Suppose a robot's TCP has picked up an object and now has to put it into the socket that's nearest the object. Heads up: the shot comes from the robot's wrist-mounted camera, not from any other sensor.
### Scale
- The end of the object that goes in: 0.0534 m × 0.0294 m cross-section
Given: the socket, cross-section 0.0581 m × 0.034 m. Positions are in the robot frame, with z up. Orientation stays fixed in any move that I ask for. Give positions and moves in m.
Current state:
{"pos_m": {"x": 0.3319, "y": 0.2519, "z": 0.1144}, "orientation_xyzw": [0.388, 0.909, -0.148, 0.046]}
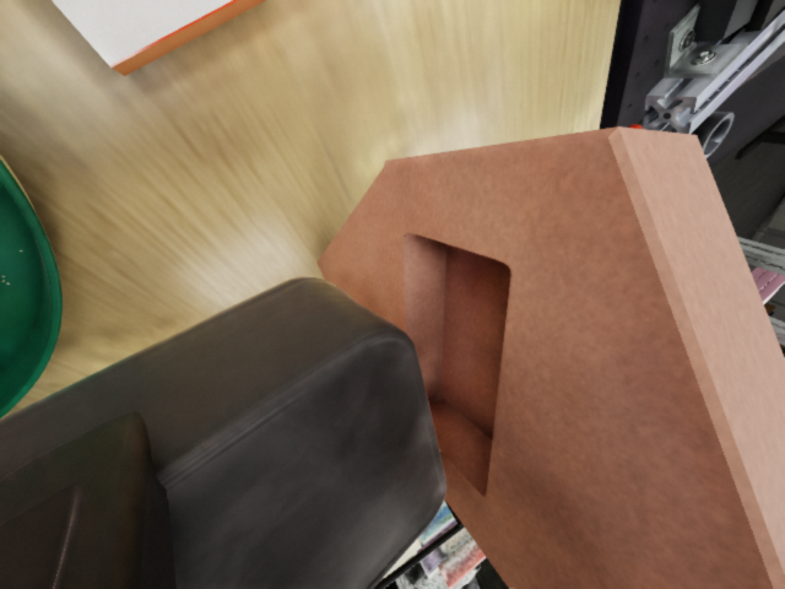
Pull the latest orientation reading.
[0.388, 0.909, -0.148, 0.046]

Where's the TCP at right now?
{"x": 0.3319, "y": 0.2519, "z": 0.1144}
